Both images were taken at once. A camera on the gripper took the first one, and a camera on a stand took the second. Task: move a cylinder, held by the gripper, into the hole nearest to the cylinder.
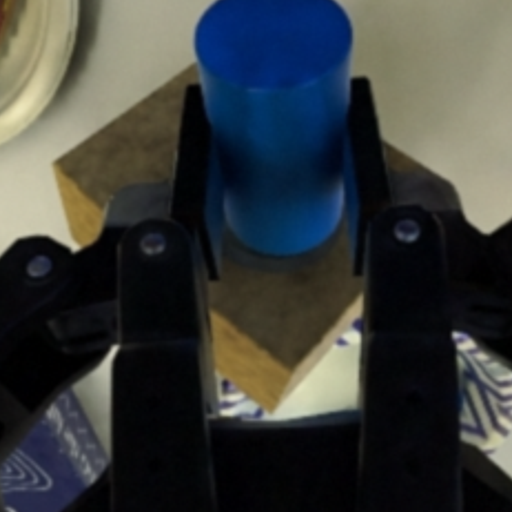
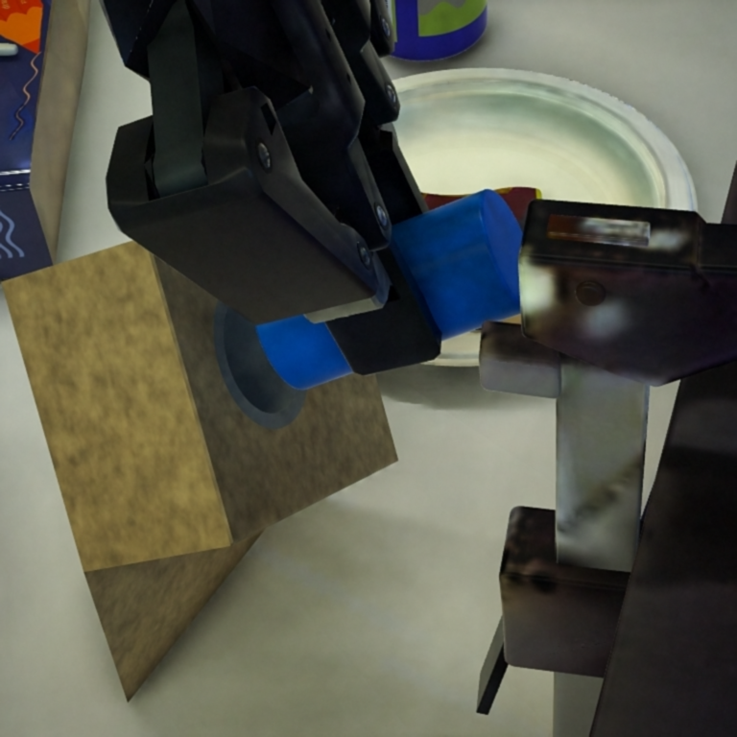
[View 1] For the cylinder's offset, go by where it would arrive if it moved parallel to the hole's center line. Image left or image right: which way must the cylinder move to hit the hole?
Image left

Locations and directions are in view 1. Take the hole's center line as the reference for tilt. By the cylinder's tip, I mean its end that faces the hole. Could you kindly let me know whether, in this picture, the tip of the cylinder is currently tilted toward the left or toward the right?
The tip is tilted toward the right.

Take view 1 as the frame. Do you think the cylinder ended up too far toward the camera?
Yes
